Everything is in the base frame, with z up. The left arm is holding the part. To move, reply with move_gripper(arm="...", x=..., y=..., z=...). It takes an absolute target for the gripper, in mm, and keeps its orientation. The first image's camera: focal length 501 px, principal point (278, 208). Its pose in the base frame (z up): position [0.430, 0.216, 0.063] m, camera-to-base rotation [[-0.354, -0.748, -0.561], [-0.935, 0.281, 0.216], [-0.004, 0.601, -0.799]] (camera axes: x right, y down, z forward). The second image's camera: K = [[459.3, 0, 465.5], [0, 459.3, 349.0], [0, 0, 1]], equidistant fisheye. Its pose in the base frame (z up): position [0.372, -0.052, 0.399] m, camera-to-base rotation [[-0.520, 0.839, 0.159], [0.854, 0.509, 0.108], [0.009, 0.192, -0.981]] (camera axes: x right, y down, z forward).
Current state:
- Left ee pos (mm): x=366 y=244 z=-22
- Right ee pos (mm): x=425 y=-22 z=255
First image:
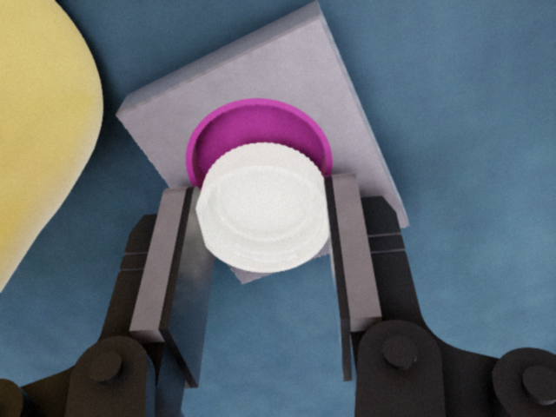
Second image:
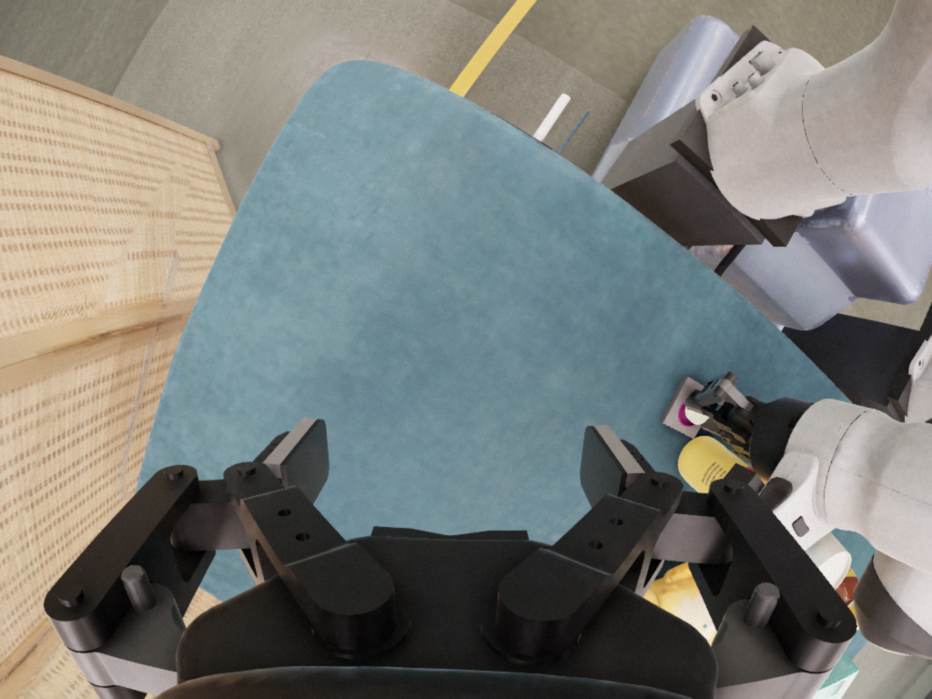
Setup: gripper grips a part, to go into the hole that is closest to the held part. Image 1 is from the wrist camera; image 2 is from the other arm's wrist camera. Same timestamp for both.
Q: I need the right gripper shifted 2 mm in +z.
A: move_gripper(arm="right", x=425, y=-22, z=257)
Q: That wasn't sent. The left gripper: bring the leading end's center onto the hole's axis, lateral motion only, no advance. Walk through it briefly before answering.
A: Now at x=366 y=244 z=-22
Move by x=7 y=-1 z=0
x: 366 + 7 = 373
y: 244 - 1 = 243
z: -22 + 0 = -22
So: move_gripper(arm="left", x=373, y=243, z=-22)
